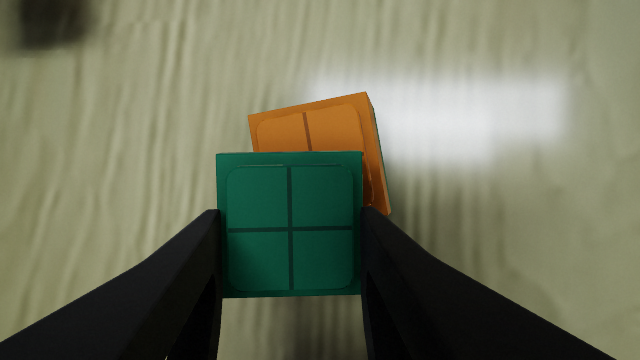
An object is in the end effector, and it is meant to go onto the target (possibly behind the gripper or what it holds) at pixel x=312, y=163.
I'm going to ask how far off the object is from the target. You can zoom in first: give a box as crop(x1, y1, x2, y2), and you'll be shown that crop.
crop(130, 20, 470, 360)
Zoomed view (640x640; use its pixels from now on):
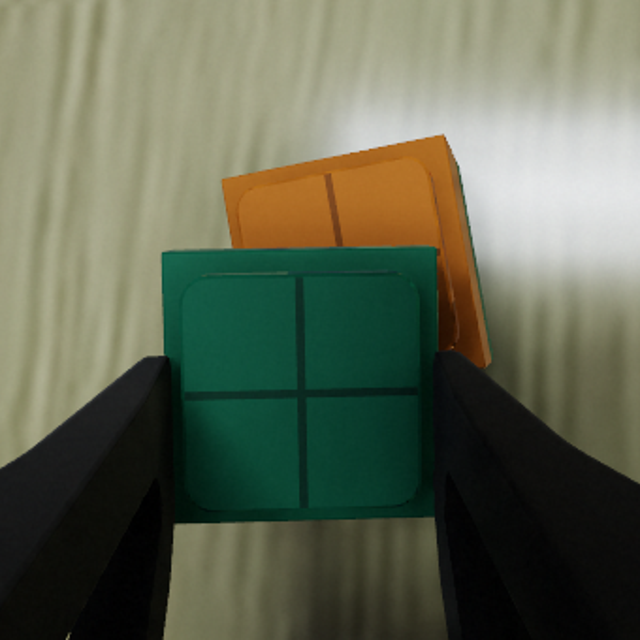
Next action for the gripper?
Swing the object's back end 12 degrees left and 6 degrees up in the image, pivoting on its leading end. Twist it 9 degrees counterclockwise, as seen from its back end. Move the object 3.6 mm right and 13.5 mm up in the image. Then guide it straight on.
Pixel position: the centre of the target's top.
(344, 269)
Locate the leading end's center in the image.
(303, 375)
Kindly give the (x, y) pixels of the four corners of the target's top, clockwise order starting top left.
(230, 189), (426, 149), (462, 353), (263, 387)
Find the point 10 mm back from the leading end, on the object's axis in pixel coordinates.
(302, 387)
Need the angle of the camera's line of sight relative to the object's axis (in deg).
8 degrees
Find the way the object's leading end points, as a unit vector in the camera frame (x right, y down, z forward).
[-0.04, -0.07, 1.00]
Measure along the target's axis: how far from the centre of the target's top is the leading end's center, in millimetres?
Unclear from nearly end-on: probably 2 to 17 mm. A look from the side would help.
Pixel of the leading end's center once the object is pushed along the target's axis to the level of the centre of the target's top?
(317, 372)
